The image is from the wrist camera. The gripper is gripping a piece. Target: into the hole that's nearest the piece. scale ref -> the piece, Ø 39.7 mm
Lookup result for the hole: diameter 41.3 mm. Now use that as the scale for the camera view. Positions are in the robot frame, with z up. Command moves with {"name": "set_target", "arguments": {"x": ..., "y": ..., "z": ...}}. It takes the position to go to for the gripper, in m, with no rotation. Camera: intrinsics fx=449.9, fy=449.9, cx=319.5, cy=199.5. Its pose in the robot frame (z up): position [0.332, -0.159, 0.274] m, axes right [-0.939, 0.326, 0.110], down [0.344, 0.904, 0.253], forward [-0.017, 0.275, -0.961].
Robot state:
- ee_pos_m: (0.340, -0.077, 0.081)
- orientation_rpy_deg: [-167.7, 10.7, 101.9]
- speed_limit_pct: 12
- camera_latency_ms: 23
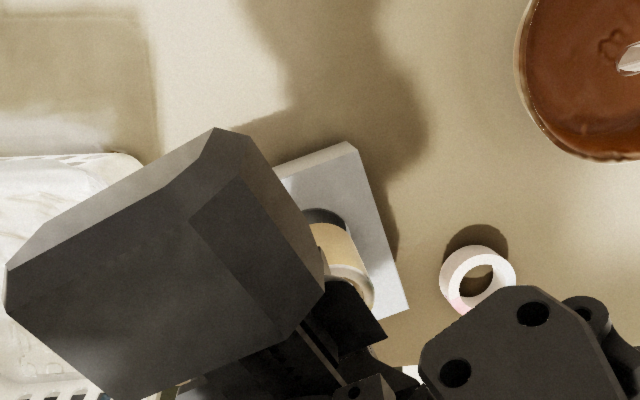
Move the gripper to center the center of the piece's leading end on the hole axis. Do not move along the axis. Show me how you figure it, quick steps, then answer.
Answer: Now at (0.340, -0.077, 0.081)
Move by (0.000, -0.003, 0.000)
x: 0.340 + 0.000 = 0.340
y: -0.077 - 0.003 = -0.080
z: 0.081 + 0.000 = 0.081
Answer: {"name": "set_target", "arguments": {"x": 0.340, "y": -0.080, "z": 0.081}}
